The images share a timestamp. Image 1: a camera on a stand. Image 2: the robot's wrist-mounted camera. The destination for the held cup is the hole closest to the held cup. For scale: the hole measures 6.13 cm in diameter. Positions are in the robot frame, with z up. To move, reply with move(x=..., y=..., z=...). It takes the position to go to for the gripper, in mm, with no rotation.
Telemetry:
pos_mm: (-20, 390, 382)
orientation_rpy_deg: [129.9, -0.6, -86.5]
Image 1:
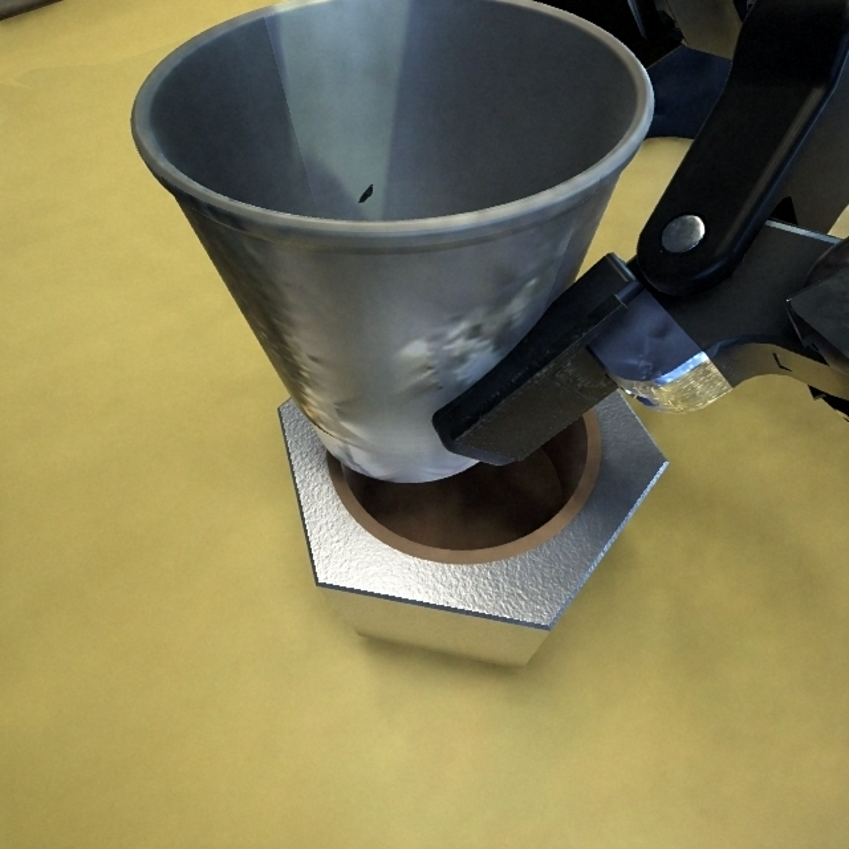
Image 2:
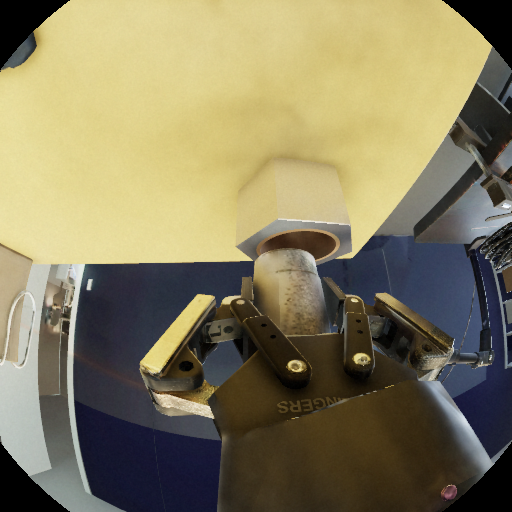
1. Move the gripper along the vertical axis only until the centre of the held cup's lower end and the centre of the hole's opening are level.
move(x=-20, y=390, z=376)
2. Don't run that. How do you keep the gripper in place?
move(x=-20, y=390, z=382)
